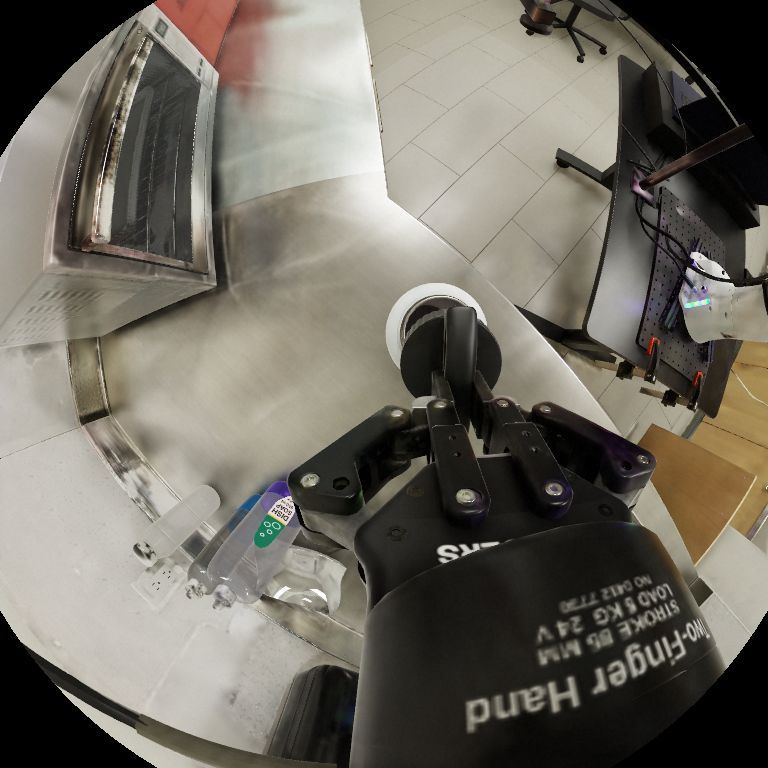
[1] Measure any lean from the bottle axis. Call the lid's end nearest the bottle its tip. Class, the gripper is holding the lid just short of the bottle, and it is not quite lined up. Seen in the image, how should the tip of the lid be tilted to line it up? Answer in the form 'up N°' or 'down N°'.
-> down 15°
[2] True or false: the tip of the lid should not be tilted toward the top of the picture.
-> True
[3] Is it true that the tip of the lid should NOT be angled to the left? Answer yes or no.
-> no
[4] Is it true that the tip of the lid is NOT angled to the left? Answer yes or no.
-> yes
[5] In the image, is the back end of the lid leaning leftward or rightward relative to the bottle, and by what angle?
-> Leftward, 2°
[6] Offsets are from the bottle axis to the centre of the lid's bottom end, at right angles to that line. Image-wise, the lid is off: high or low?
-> Low
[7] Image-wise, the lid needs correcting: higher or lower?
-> Higher
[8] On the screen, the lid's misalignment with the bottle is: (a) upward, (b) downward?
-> (b) downward
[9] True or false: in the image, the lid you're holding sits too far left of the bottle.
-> False
